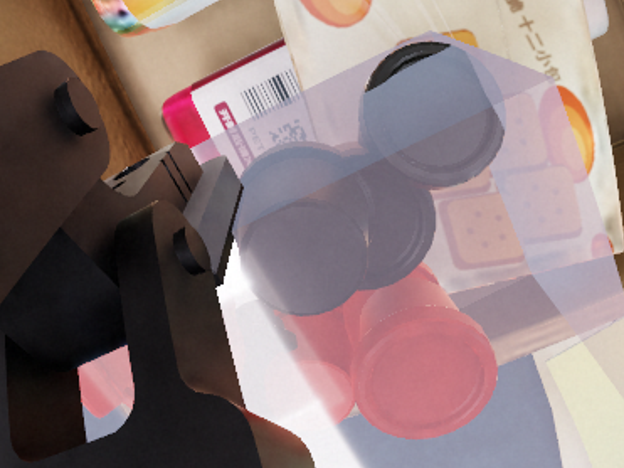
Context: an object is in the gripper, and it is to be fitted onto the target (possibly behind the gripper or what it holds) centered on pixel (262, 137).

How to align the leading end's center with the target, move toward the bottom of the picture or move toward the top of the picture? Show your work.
Leading end at (311, 244), target at (262, 137)
Gap along the axis ≈ 76.2 mm
Pushed straight on, it lands at (342, 165)
Its miss has a component of 25.9 px toward the bottom of the picture
Scale that way ≈ 2.48 px/mm
Offset = 25.9 / 2.48 = 10.4 mm
Answer: Up
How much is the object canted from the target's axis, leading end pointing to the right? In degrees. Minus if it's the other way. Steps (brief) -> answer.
Leading end at (311, 244)
50 mm back along its center line: (316, 338)
If it were straight, that would be at (272, 340)
The difference has a component of 42.9 px to the right
At about 4.74 px/mm, that's 42.9 / 4.74 = 9.1 mm
Its tail end leans asin(9.1 / 50) = 10° that way, so its leading end points to the left
Answer: -10
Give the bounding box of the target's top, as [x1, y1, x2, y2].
[167, 41, 348, 218]
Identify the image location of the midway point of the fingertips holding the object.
(296, 369)
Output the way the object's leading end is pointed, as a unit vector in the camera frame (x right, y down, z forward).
[-0.07, -0.33, 0.94]
